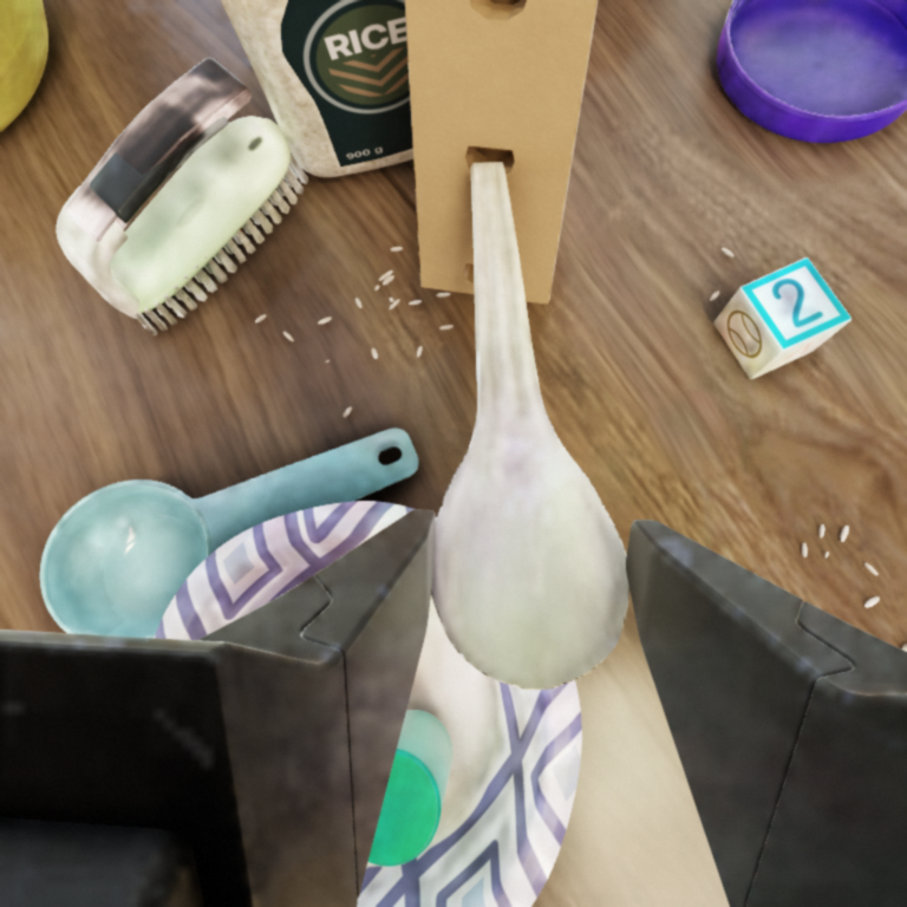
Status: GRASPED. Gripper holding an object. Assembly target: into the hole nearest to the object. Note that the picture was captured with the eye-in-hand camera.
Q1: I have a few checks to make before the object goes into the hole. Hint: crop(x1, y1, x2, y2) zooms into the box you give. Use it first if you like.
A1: crop(380, 90, 550, 260)
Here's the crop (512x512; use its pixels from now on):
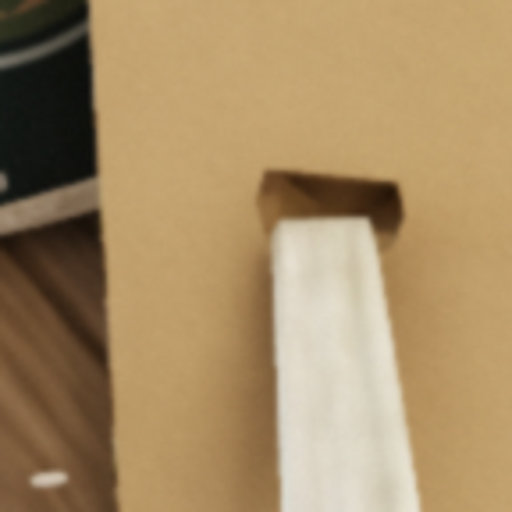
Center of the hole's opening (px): (329, 220)
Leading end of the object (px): (322, 234)
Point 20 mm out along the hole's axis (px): (292, 326)
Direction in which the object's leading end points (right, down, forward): [-0.03, -0.85, 0.52]
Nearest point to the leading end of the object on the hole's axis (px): (324, 235)
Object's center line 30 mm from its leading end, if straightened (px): (264, 402)
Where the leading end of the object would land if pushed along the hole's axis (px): (327, 219)
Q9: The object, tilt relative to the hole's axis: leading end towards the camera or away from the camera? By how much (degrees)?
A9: Towards, 1°
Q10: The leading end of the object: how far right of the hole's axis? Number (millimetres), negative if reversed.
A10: 0
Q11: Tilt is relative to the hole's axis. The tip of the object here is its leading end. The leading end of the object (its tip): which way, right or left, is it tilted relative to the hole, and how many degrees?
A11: Left, 15°
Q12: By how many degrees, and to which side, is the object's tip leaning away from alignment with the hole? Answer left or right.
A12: 15 degrees, left
